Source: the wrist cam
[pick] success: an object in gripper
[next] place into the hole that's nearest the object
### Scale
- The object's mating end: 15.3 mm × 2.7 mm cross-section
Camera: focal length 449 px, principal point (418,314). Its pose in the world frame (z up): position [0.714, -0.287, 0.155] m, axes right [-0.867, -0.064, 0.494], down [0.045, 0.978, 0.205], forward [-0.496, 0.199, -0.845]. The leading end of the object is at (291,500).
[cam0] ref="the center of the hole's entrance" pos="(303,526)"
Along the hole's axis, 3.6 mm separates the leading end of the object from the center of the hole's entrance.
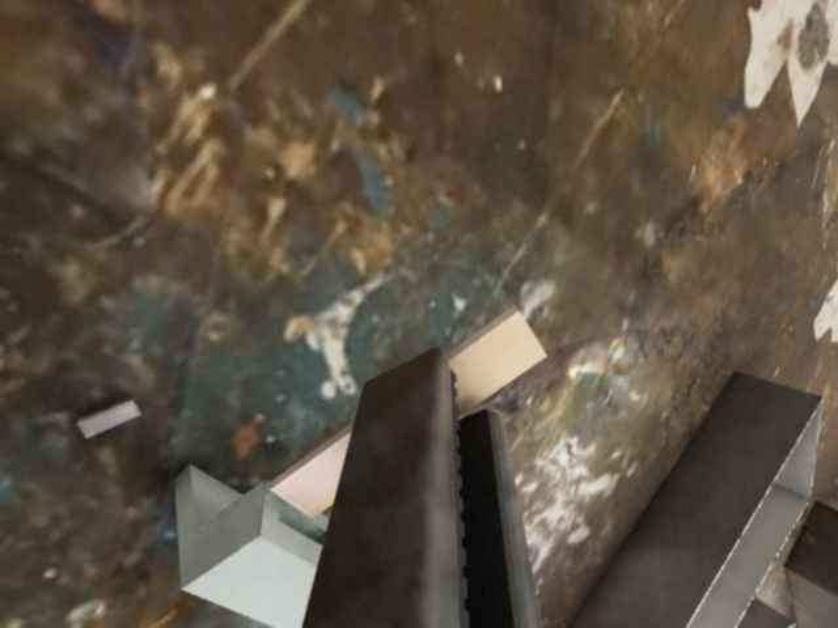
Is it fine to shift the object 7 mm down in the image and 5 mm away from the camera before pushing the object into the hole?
Yes. It's already straight, so go ahead.
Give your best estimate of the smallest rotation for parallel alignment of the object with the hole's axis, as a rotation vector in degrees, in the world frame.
[-1, 1, 1]
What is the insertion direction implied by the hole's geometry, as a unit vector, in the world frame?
[0.64, 0.65, -0.41]
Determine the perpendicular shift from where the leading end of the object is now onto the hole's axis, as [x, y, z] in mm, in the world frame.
[-5.6, 6.2, 1.3]
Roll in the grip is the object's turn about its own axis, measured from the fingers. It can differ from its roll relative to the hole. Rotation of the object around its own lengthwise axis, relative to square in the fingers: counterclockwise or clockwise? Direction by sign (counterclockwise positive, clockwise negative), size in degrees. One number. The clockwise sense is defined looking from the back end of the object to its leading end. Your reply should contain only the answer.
0
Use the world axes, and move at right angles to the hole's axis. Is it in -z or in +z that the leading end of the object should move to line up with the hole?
+z
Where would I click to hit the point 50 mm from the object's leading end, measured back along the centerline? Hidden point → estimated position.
(450,389)
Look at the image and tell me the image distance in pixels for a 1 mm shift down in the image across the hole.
3.9
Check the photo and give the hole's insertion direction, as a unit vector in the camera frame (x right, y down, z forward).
[-0.80, 0.59, 0.16]
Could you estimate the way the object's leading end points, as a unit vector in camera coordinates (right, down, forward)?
[-0.80, 0.59, 0.14]
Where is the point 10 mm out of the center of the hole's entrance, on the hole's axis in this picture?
(332,506)
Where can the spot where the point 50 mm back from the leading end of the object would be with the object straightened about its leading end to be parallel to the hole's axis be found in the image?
(449,390)
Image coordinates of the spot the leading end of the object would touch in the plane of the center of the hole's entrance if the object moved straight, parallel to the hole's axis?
(280,508)
